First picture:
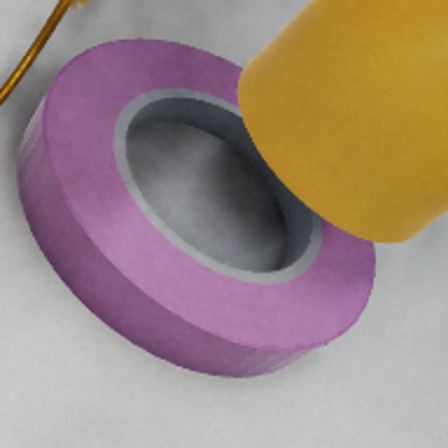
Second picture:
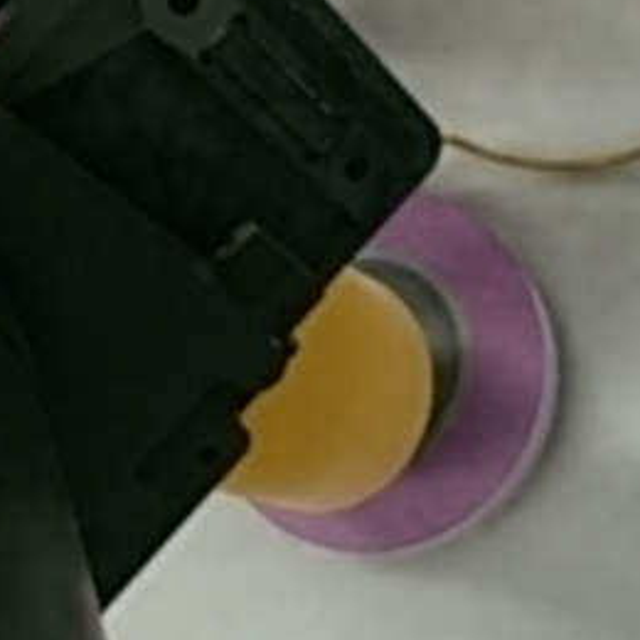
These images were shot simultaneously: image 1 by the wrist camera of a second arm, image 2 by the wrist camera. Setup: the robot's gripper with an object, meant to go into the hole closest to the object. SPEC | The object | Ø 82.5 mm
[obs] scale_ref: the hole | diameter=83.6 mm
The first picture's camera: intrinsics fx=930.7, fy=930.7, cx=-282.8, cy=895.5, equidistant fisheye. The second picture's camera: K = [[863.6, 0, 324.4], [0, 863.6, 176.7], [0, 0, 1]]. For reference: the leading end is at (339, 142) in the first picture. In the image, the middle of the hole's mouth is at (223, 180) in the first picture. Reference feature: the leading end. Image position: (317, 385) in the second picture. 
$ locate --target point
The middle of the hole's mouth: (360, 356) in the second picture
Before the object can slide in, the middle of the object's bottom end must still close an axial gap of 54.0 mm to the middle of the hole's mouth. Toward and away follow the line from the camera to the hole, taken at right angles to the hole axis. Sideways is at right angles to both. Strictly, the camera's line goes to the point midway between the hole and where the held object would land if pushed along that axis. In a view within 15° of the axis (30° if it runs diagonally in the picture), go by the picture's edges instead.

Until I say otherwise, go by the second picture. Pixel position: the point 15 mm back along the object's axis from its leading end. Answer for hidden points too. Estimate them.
(300, 378)

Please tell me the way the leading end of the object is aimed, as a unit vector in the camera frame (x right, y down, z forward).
[0.38, 0.36, 0.85]

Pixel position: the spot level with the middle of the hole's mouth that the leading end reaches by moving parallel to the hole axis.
(368, 404)

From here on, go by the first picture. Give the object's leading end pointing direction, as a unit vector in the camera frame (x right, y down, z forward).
[0.02, -0.19, 0.98]

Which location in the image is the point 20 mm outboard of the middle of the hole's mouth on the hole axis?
(246, 157)

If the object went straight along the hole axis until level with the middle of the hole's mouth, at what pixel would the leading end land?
(266, 205)

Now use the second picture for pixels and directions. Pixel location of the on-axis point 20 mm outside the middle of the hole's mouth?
(343, 347)

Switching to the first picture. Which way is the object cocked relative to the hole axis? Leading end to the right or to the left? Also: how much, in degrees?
0°

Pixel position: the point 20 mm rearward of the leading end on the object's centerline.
(369, 117)

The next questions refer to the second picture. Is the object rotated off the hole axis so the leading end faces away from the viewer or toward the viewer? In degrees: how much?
1° toward
